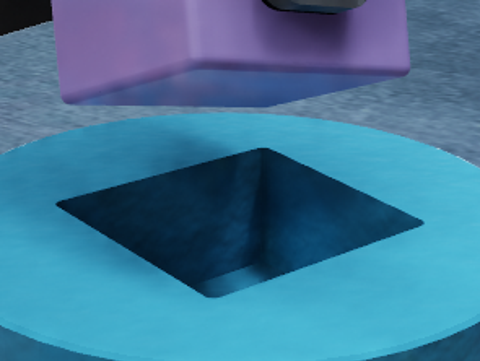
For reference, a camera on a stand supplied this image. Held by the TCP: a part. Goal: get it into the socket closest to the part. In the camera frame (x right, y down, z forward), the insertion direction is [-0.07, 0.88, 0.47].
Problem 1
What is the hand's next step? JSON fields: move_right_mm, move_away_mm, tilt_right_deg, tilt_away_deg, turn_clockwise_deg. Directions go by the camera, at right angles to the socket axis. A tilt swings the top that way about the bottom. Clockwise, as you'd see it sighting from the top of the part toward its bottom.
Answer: {"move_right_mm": 1.2, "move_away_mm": 0.5, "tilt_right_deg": 5, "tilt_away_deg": -26, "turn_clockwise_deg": -2}

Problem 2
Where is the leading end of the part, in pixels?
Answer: (236, 91)

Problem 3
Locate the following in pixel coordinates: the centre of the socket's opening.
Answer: (241, 213)

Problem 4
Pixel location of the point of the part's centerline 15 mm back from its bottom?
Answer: (229, 16)

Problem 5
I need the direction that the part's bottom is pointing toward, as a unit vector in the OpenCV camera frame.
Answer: [0.08, 1.00, 0.06]

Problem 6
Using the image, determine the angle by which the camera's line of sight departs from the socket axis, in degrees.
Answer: 66°

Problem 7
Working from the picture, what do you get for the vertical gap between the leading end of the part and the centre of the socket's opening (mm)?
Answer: 27.1 mm

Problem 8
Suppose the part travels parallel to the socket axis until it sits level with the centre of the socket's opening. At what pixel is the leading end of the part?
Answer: (235, 214)
